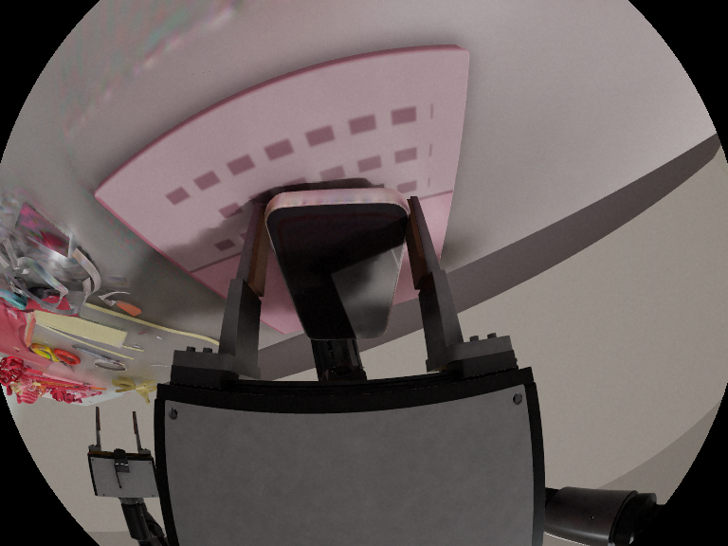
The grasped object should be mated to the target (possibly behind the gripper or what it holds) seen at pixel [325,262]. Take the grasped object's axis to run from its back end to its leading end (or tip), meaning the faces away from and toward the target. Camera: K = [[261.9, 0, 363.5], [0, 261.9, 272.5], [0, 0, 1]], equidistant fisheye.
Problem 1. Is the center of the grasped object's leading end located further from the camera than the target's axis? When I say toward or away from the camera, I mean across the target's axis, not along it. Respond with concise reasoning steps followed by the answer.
Leading end at (341, 280), target at (325, 262)
Gap along the axis ≈ 24.8 mm
Pushed straight on, it lands at (335, 253)
Its miss has a component of 7.4 px nearer to the camera
Scale that way ≈ 0.68 px/mm
Offset = 7.4 / 0.68 = 10.9 mm
Answer: No
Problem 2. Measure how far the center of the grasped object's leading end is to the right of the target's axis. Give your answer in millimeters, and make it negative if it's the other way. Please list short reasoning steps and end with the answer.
Leading end at (341, 280), target at (325, 262)
Gap along the axis ≈ 24.8 mm
Pushed straight on, it lands at (335, 253)
Its miss has a component of 12.4 px to the right
Scale that way ≈ 1.26 px/mm
Offset = 12.4 / 1.26 = 9.8 mm
Answer: 9.8
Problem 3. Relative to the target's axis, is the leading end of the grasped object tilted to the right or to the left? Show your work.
Leading end at (341, 280)
10 mm back along its center line: (342, 292)
If it were straight, that would be at (344, 292)
The difference has a component of 2.3 px to the left
At about 1.4 px/mm, that's 2.3 / 1.4 = 1.6 mm
Its back end leans asin(1.6 / 10) = 9° that way, so its leading end points to the right
Answer: Right
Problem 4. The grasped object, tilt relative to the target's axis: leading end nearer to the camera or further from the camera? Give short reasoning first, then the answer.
Leading end at (341, 280)
10 mm back along its center line: (342, 292)
If it were straight, that would be at (344, 292)
The difference has a component of 0.9 px nearer to the camera
At about 0.59 px/mm, that's 0.9 / 0.59 = 1.5 mm
Its back end leans asin(1.5 / 10) = 9° that way, so its leading end points further from the camera
Answer: Further
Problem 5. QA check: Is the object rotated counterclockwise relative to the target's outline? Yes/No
No
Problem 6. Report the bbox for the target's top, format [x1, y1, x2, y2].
[90, 48, 471, 335]
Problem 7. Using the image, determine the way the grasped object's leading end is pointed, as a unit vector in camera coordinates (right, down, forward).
[-0.07, -0.80, 0.60]
